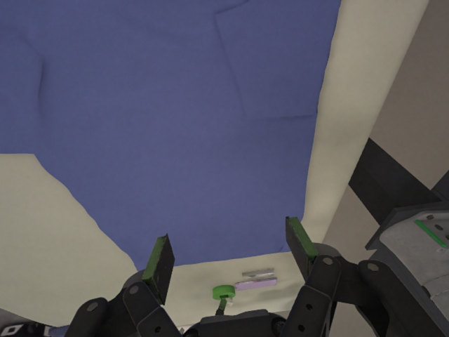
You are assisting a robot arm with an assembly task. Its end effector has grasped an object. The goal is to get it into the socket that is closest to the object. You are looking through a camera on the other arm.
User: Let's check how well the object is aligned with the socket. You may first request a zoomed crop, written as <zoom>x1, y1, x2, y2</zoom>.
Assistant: <zoom>180, 237, 280, 337</zoom>
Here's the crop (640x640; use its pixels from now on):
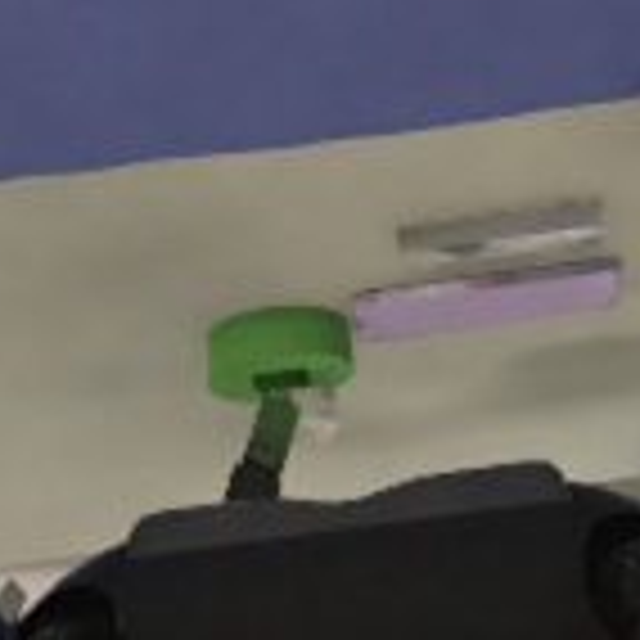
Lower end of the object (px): (304, 396)
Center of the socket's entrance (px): (281, 380)
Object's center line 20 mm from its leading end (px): (308, 435)
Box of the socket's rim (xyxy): [251, 367, 310, 392]
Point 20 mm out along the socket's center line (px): (284, 418)
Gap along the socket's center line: 8.0 mm
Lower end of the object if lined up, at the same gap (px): (282, 395)
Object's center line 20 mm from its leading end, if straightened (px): (308, 435)
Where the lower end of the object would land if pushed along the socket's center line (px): (303, 380)

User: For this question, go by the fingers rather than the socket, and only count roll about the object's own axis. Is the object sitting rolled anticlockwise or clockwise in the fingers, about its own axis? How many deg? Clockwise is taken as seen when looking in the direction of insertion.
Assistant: Hard to tell from this view: probably between 25° clockwise and 16° anticlockwise. I'd look again from closer, or from another side.

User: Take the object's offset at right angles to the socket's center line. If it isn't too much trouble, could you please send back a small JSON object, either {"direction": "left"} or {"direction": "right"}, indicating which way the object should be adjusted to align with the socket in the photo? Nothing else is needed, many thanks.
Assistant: {"direction": "left"}

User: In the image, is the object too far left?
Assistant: No

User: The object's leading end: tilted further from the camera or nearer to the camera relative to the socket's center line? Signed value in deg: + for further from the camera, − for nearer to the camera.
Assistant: 0

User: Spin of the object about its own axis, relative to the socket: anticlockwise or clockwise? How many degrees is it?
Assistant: Can't tell exactly from this view: somewhere between 48° clockwise and 6° clockwise. A closer look or another angle would help.

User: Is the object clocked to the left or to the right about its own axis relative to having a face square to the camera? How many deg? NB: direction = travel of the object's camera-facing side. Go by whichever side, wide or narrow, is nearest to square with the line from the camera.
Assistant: Hard to tell from this view: somewhere between 1° right and 42° right. I'd look again from closer, or from another side.
